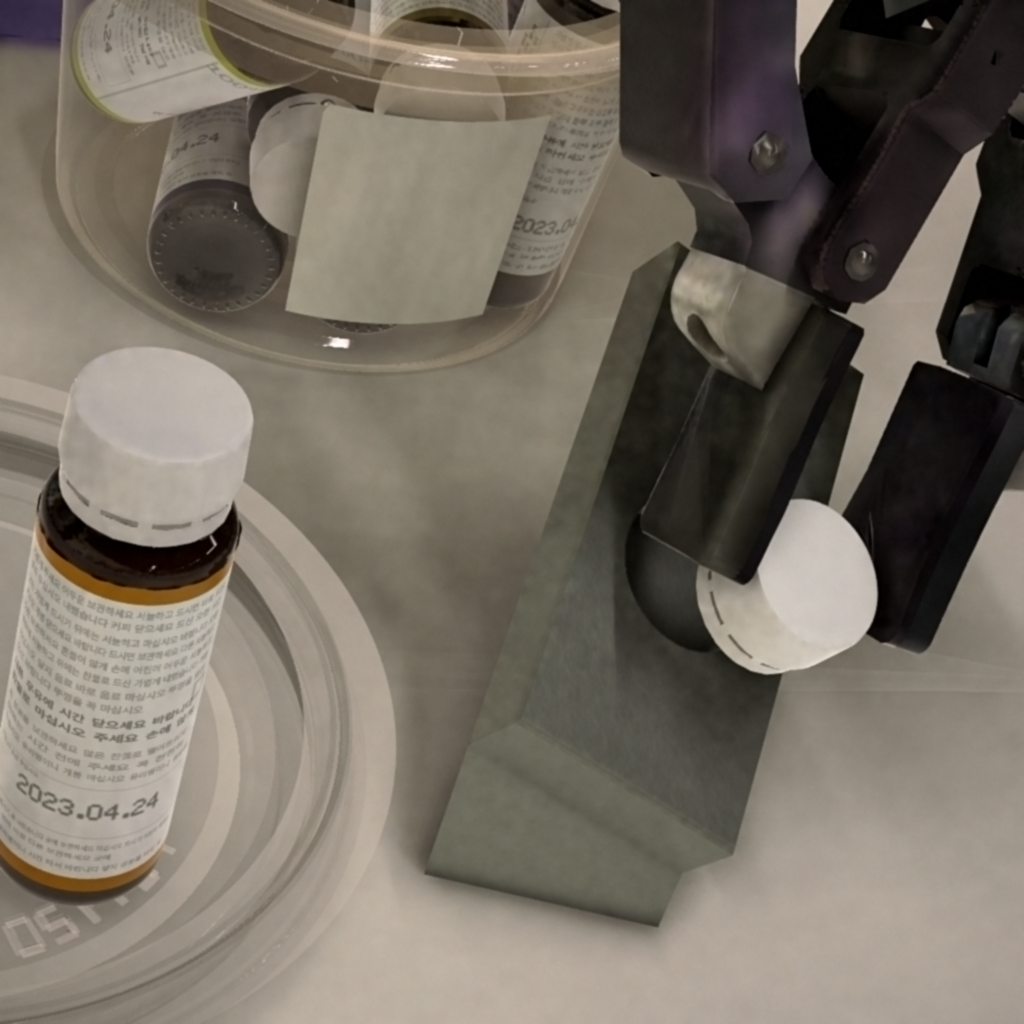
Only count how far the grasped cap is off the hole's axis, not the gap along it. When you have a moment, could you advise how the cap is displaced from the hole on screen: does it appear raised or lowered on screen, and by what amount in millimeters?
Lowered, 7.5 mm
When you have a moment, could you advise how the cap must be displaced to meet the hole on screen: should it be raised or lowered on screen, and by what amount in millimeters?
Raised, 7.5 mm
